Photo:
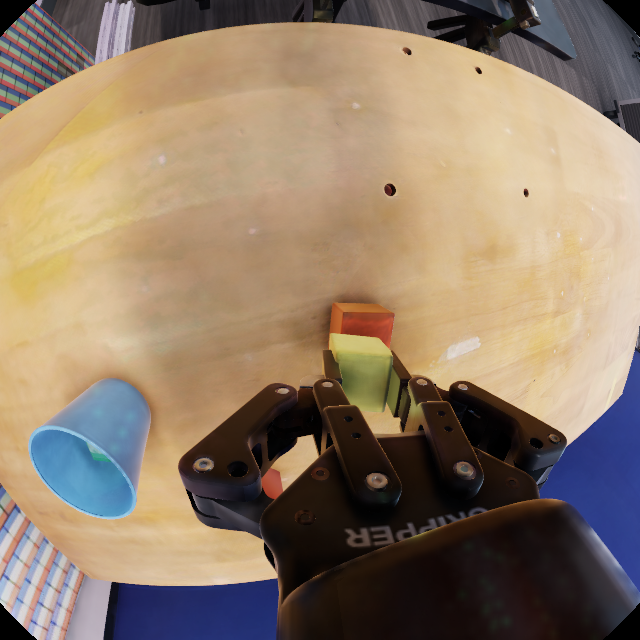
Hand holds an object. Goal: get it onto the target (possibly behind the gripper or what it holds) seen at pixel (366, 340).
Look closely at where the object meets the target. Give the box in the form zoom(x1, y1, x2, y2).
zoom(260, 250, 460, 450)
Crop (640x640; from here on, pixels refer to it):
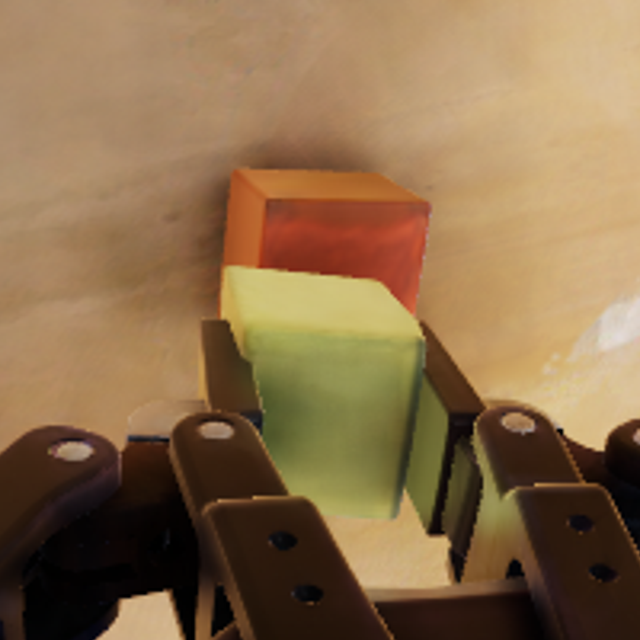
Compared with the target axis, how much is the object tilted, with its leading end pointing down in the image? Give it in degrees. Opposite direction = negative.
-1
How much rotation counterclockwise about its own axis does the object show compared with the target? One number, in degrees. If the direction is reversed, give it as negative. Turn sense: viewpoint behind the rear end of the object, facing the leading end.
2
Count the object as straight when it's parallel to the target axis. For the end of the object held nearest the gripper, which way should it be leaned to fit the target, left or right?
right
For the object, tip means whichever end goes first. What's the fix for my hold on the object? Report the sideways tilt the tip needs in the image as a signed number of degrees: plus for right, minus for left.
-15°
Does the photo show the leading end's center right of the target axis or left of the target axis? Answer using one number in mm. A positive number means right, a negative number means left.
-15.2
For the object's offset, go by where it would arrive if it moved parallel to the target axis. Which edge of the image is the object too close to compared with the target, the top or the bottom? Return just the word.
bottom
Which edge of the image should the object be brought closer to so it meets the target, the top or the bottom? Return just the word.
top
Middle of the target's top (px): [342, 288]
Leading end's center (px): [296, 353]
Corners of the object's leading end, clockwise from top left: [223, 264], [383, 273], [362, 436], [213, 429]
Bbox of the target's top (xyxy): [246, 198, 434, 374]
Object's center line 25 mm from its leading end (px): [305, 417]
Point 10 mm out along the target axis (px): [360, 305]
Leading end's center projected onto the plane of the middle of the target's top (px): [270, 322]
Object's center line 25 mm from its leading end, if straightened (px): [345, 413]
